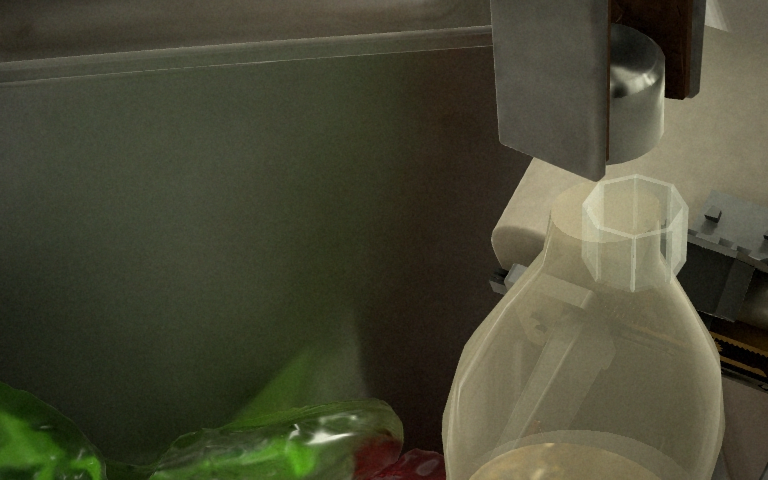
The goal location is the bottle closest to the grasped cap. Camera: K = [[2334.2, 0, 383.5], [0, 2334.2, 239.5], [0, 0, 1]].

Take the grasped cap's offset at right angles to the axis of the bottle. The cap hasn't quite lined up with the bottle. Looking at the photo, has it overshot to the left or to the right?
It has overshot to the left.
